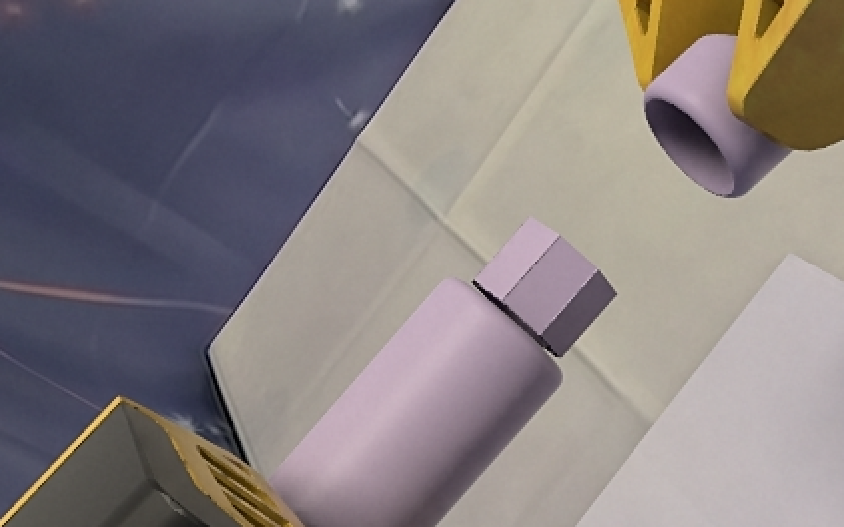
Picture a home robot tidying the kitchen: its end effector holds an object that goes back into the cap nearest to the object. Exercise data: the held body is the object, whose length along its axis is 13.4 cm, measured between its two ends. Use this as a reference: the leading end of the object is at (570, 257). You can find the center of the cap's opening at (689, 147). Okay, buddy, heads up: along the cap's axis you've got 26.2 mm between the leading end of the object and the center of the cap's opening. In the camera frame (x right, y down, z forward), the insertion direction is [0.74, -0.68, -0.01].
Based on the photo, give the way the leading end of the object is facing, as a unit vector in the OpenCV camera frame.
[0.66, -0.75, -0.04]
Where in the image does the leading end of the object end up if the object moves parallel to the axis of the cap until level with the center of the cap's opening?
(712, 125)
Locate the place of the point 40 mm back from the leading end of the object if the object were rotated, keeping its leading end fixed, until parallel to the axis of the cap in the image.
(354, 456)
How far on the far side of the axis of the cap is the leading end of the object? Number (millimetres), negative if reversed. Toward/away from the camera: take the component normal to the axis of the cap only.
-12.2
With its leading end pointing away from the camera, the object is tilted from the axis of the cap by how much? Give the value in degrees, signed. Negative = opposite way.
-1
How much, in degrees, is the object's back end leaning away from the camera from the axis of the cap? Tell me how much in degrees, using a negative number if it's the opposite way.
1
